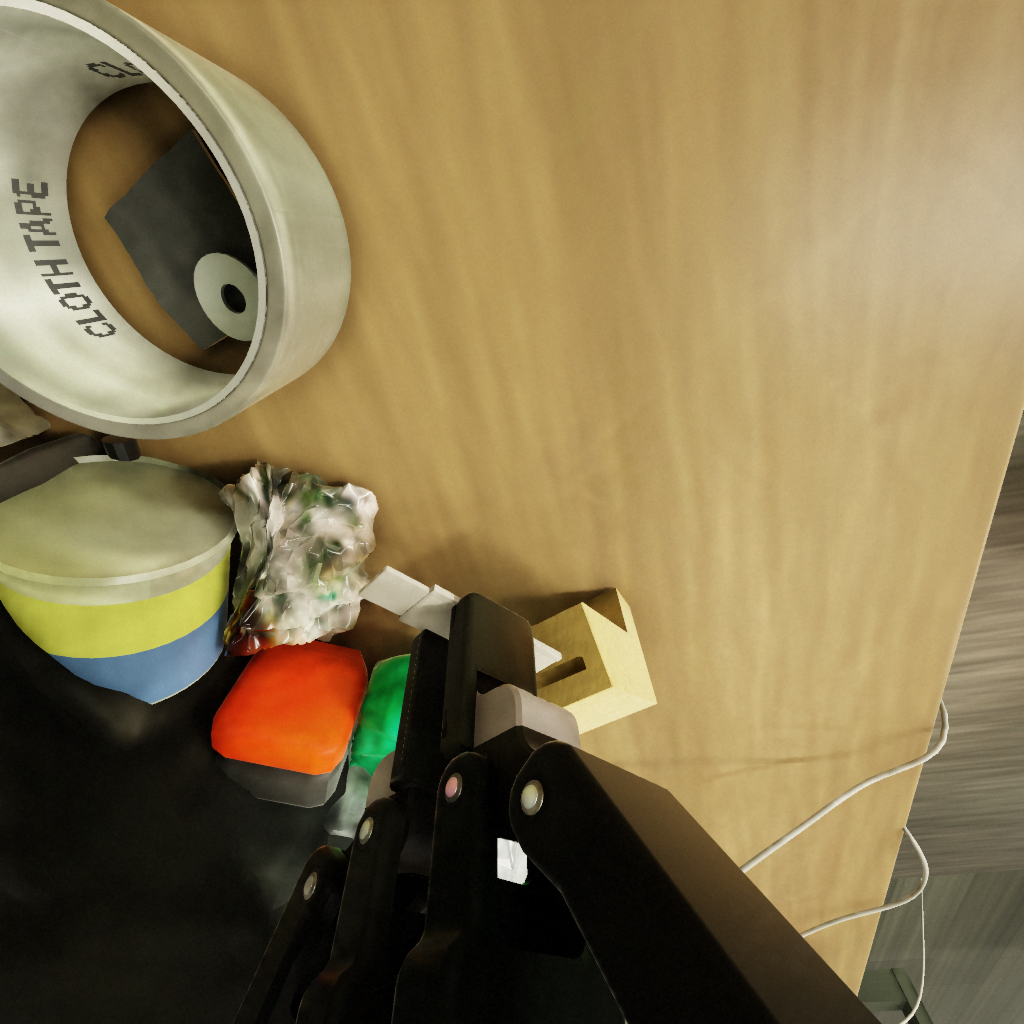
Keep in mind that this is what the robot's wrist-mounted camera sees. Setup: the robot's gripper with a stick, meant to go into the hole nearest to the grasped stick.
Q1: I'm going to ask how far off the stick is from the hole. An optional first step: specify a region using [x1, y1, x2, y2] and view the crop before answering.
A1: [370, 540, 630, 800]
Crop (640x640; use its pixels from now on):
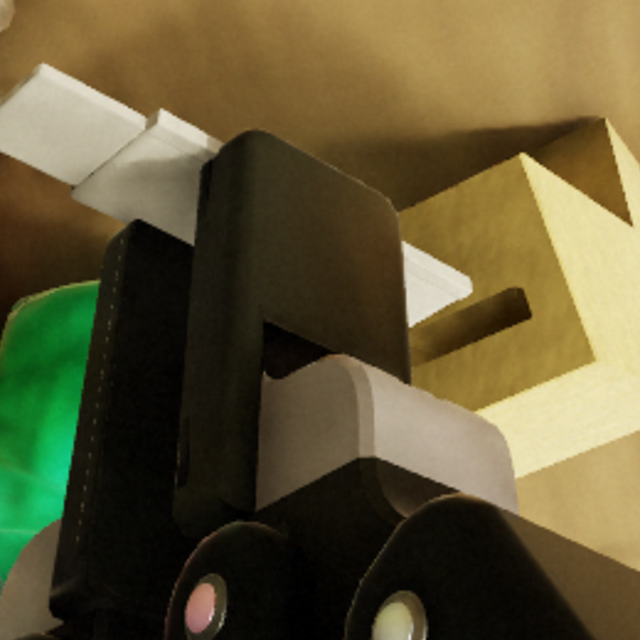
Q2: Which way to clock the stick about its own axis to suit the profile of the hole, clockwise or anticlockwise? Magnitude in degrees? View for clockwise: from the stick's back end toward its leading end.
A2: 2 degrees anticlockwise
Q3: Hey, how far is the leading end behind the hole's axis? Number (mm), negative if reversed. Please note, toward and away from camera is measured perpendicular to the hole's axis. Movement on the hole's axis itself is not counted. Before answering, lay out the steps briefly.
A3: Leading end at (423, 313), hole at (463, 328)
Gap along the axis ≈ 7.5 mm
Pushed straight in, it lands at (452, 323)
Its miss has a component of 12.2 px away from the viewer
Scale that way ≈ 7.65 px/mm
Offset = 12.2 / 7.65 = 1.6 mm
Answer: 1.6
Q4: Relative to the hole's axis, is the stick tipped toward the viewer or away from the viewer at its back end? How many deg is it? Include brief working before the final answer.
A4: If it were straight, the stick would be seen about 28° from end-on
It's seen about 50° from end-on
Its back end leans 50 - 28 = 22° away from the viewer, so its leading end points toward the viewer
Answer: 22 degrees away
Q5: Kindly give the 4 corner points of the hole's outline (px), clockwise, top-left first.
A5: (396, 338), (521, 282), (533, 317), (406, 373)
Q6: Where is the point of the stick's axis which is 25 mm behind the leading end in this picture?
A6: (257, 228)
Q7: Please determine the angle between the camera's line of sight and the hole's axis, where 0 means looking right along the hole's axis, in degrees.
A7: 26
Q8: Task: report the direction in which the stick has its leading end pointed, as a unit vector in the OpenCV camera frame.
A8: [0.73, 0.51, 0.46]
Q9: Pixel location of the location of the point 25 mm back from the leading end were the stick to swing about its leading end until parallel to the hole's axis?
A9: (310, 273)
